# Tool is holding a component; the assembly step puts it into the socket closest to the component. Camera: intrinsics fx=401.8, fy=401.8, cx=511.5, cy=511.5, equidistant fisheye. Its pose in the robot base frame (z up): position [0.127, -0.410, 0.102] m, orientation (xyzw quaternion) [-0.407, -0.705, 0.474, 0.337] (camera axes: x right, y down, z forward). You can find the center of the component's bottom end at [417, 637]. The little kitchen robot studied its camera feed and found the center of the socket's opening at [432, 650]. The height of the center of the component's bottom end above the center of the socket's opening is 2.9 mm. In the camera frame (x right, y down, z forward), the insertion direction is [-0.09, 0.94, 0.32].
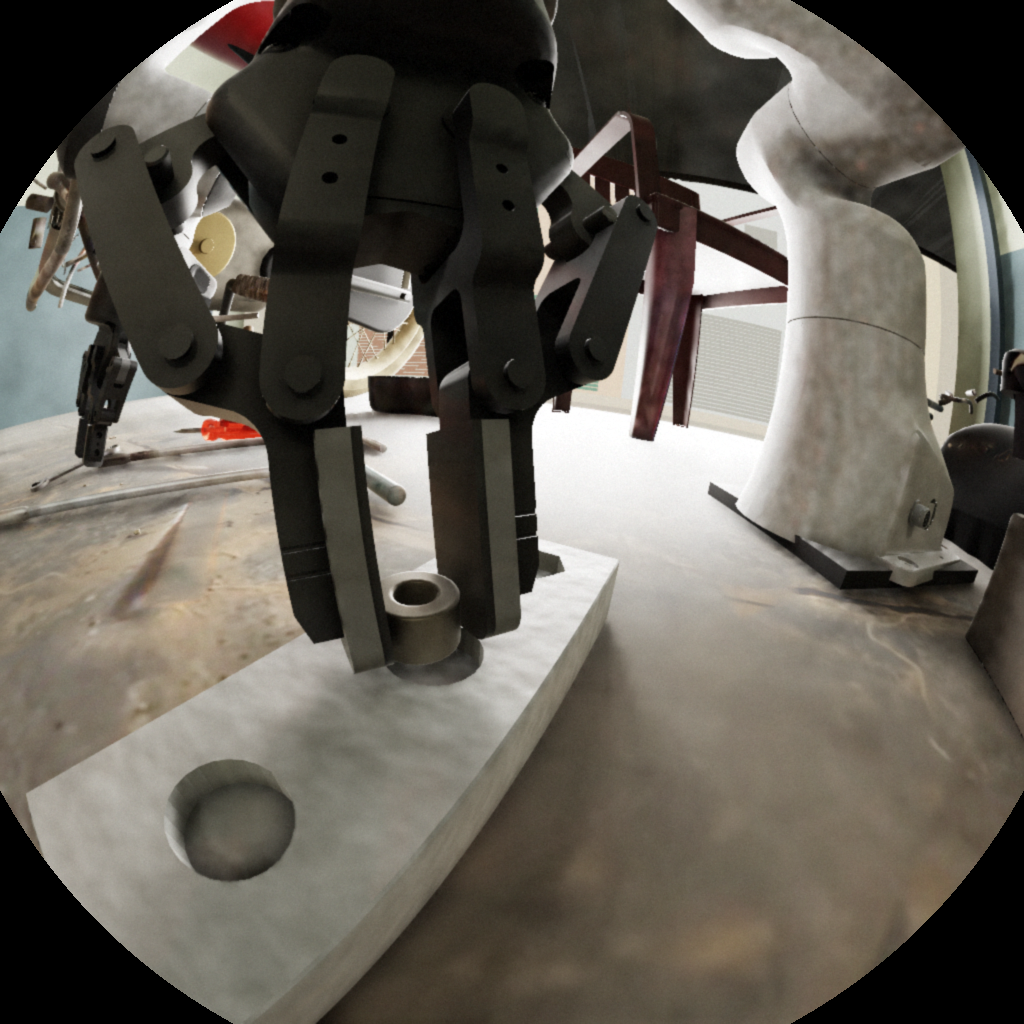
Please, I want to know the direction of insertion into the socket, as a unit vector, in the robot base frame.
[0.00, 0.00, -1.00]
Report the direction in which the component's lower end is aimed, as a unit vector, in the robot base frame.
[-0.04, 0.01, -1.00]
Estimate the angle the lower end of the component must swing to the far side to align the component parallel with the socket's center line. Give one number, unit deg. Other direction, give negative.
-1
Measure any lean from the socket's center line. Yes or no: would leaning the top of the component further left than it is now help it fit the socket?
no
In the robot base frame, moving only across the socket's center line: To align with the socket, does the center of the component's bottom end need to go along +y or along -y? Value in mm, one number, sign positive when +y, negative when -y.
2.6
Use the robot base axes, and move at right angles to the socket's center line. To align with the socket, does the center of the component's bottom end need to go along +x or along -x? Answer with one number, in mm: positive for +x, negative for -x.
-1.3
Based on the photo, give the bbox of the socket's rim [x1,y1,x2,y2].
[381, 621, 483, 686]
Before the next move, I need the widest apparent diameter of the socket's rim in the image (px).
103 px
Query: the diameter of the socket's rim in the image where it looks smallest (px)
64 px
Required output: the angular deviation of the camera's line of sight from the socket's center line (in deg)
51°
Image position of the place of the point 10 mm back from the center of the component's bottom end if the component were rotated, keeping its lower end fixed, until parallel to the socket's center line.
[416, 594]
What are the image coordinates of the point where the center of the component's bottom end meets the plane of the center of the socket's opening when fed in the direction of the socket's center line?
[418, 649]
